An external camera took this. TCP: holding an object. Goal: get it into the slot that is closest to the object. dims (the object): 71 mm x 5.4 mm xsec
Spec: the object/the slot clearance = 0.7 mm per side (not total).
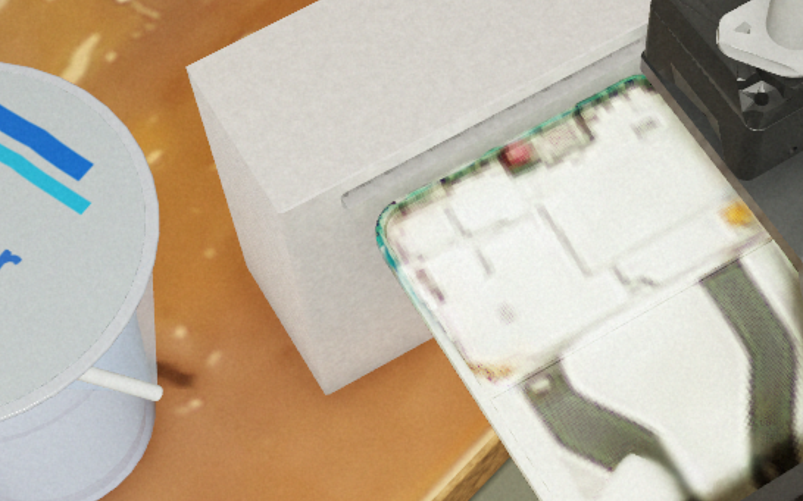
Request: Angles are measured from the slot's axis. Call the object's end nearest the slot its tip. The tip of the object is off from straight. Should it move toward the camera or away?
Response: away
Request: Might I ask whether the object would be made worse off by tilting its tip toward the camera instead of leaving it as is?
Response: Yes
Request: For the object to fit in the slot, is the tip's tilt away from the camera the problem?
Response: No
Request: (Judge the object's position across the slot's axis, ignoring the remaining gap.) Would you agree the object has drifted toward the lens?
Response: No
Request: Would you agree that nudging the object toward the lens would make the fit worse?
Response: No
